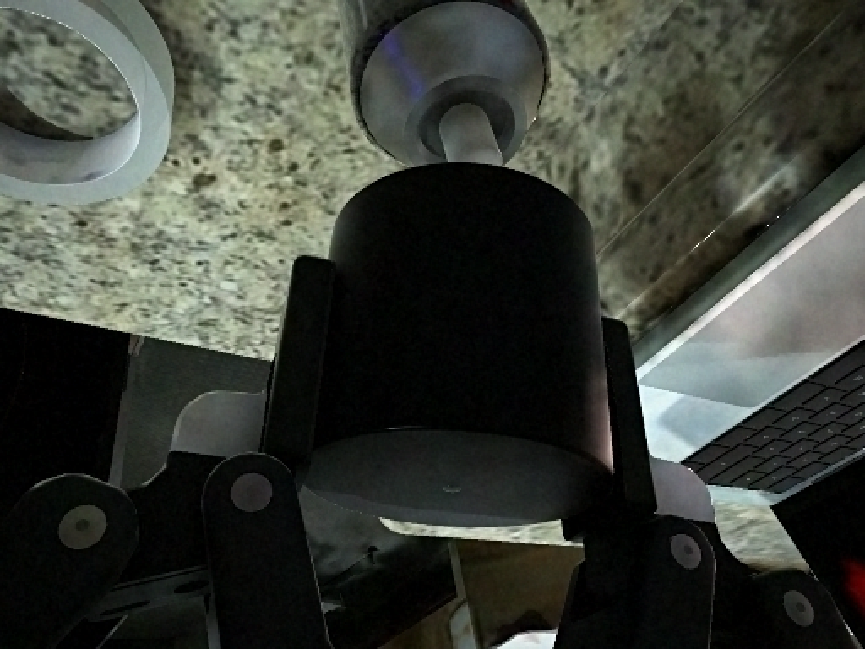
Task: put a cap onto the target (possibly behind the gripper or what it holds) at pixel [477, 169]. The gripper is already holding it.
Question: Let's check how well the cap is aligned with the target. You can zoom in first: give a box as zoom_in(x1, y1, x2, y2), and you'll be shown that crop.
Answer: zoom_in(300, 30, 710, 440)
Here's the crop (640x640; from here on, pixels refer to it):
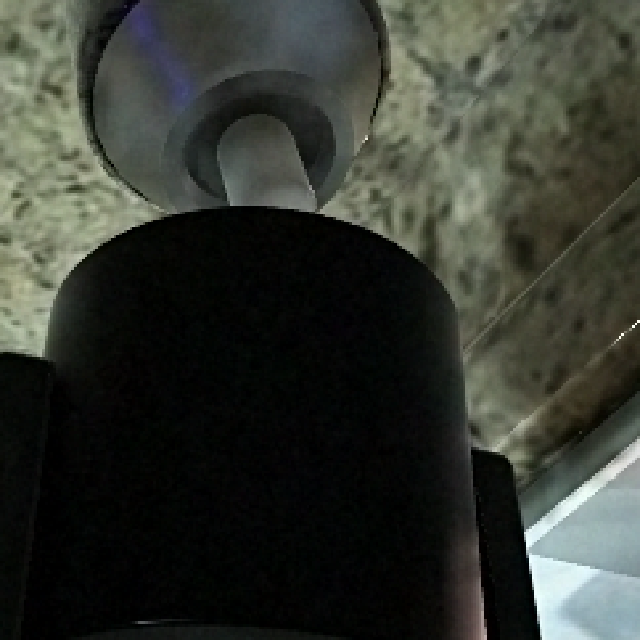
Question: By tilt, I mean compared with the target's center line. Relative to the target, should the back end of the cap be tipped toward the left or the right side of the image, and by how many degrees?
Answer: Toward the right side, 14 degrees
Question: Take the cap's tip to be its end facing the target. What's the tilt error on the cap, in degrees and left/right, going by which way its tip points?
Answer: 14° right
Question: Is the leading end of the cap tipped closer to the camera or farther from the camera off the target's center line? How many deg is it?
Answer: 4 degrees closer
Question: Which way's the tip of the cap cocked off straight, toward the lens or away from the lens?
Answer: Toward
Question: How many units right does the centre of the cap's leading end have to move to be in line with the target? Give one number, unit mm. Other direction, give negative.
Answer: 8.2
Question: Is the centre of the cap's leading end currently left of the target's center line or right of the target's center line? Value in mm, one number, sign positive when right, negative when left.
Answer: -8.2
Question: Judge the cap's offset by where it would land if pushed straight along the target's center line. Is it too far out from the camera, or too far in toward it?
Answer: Too far in toward the camera, 3.6 mm.
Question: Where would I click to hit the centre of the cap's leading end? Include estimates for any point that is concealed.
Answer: (252, 350)
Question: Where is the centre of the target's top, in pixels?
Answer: (277, 218)
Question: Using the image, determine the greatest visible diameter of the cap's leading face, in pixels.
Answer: 411
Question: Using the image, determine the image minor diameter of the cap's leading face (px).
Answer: 250
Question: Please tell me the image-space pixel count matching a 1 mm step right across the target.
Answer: 7.0
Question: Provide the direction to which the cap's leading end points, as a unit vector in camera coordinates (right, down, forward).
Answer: [0.06, -0.86, 0.51]
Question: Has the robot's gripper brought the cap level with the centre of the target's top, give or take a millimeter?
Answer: no
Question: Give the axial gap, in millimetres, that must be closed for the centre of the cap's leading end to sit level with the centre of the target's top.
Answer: 27.0 mm
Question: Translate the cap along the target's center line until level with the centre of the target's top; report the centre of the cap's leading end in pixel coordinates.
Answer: (216, 216)
